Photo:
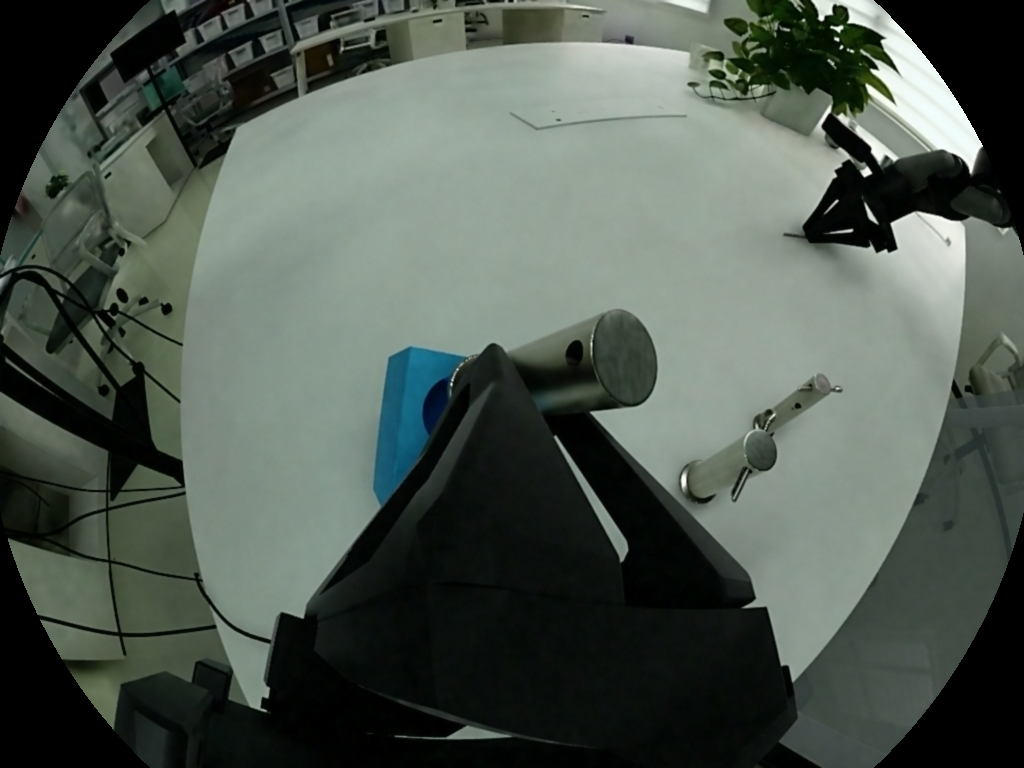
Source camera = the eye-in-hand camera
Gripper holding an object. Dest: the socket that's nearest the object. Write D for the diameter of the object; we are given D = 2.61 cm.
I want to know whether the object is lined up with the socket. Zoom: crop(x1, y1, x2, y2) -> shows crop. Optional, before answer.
crop(390, 210, 730, 550)
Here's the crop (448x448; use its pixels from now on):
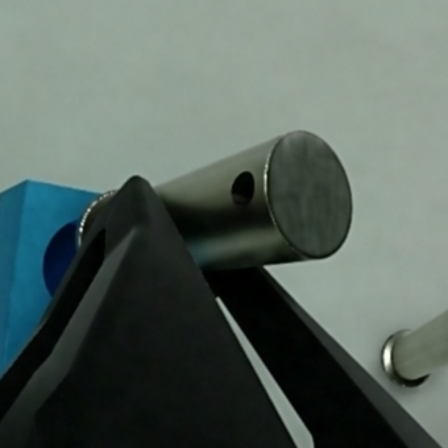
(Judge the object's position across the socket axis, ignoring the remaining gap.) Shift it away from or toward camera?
Toward
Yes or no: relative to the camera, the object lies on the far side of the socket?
Yes
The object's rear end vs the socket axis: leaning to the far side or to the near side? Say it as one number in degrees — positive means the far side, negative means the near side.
1
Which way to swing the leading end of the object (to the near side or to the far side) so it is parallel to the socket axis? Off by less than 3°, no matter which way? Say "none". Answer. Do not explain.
none
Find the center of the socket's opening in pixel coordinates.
[91, 267]
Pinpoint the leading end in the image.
[122, 240]
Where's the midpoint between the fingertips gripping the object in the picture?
[163, 218]
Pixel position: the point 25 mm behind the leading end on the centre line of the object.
[173, 228]
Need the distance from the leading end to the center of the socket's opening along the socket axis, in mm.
14
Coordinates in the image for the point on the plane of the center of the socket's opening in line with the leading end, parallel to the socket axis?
[102, 240]
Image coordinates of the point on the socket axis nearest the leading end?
[109, 270]
